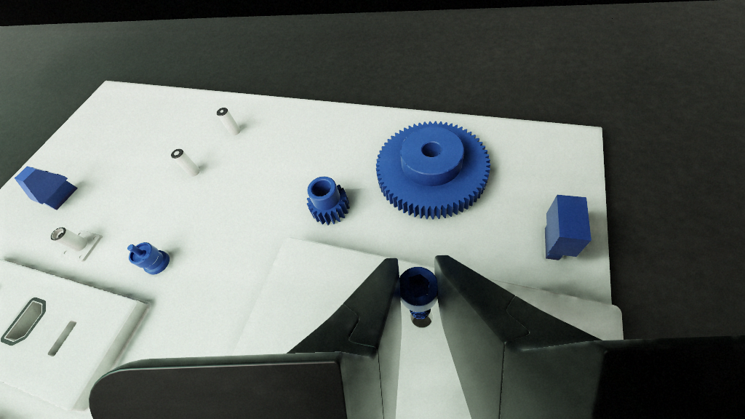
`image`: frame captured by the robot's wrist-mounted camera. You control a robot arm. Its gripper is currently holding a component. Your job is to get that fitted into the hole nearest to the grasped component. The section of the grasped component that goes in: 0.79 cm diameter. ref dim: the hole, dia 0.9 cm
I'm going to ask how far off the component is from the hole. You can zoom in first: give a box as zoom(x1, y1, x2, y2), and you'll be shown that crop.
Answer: zoom(370, 250, 470, 350)
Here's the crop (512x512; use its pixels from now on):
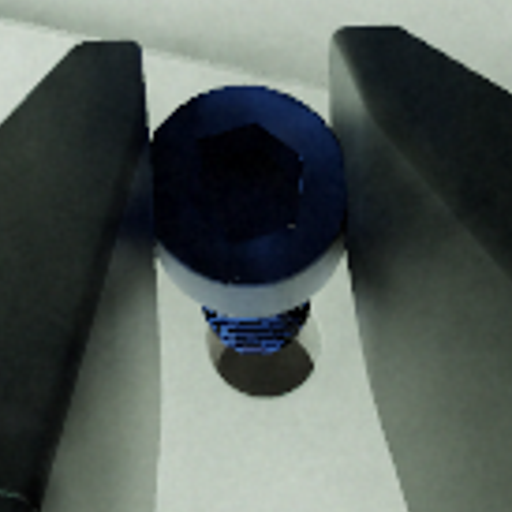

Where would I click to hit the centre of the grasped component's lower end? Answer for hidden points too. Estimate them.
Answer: (255, 298)

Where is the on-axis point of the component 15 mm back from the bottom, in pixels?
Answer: (249, 241)

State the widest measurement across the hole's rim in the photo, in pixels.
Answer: 113

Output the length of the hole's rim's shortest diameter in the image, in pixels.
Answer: 108

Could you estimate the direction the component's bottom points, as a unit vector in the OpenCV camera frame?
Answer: [0.14, 0.49, 0.86]

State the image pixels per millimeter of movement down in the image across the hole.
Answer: 12.4

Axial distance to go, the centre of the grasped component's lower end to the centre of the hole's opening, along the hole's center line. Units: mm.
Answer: Can't tell exactly from nearly end-on: about 9 to 26 mm. A look from the side would help.

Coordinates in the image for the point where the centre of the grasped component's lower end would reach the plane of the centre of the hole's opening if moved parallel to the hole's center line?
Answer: (259, 361)

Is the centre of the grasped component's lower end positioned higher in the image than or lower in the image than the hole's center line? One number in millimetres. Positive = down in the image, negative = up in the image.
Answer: 1.7

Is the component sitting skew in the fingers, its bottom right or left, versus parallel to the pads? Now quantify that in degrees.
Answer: 4° right

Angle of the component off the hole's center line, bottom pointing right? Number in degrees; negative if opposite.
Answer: 0

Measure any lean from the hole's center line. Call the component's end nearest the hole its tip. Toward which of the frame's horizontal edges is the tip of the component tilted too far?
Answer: Toward the top edge

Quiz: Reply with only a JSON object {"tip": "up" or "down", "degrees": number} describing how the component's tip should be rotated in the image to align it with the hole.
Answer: {"tip": "down", "degrees": 2}
